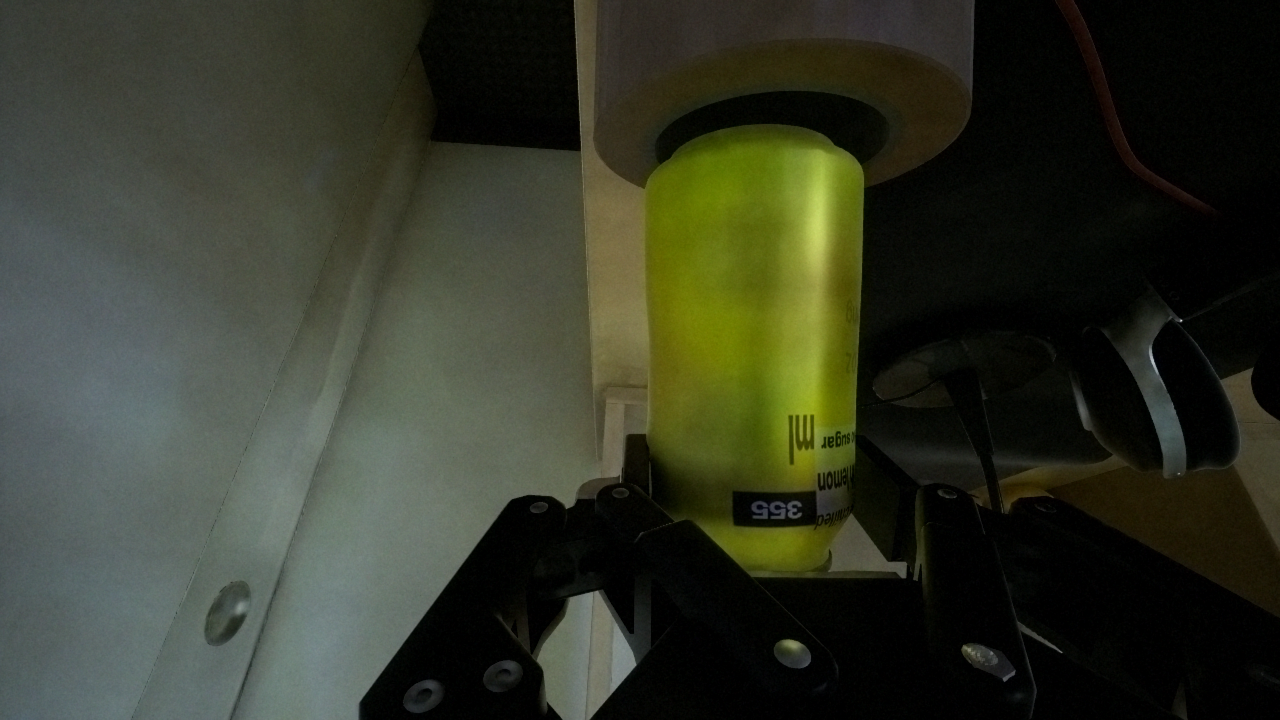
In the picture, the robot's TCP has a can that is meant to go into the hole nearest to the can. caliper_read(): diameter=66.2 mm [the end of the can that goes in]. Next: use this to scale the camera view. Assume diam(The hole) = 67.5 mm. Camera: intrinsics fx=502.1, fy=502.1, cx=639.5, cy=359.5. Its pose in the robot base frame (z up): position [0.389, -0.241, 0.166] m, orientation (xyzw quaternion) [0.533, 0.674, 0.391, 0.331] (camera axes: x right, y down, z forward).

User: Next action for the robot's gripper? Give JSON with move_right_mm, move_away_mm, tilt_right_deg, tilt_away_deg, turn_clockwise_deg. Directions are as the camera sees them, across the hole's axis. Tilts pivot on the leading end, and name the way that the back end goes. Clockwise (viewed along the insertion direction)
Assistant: {"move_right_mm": 4.5, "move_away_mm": -5.5, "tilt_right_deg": 0, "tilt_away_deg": -1, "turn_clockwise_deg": 0}
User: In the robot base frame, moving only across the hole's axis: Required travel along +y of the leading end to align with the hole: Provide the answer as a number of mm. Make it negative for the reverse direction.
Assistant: 2.0
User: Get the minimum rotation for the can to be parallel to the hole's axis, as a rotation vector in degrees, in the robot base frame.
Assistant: [1, -1, 0]
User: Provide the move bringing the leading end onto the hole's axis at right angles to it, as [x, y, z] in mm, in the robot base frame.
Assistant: [-6.1, 2.0, 2.9]
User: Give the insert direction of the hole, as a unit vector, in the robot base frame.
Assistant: [-0.46, -0.10, -0.88]
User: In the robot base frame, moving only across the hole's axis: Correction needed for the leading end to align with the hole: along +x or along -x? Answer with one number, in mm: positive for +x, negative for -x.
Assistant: -6.1
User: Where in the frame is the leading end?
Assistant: (750, 159)
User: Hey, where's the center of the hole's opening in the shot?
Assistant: (765, 151)
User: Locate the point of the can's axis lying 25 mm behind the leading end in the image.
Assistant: (748, 239)
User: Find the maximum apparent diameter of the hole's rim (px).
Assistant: 236
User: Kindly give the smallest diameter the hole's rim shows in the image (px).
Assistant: 97
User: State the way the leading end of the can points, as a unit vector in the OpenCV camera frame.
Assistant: [0.02, -1.00, -0.01]
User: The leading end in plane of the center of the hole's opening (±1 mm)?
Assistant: yes
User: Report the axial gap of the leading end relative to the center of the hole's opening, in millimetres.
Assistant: 0.1
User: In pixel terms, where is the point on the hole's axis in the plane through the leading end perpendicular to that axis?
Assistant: (765, 151)
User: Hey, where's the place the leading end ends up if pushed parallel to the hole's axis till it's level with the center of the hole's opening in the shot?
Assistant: (750, 159)
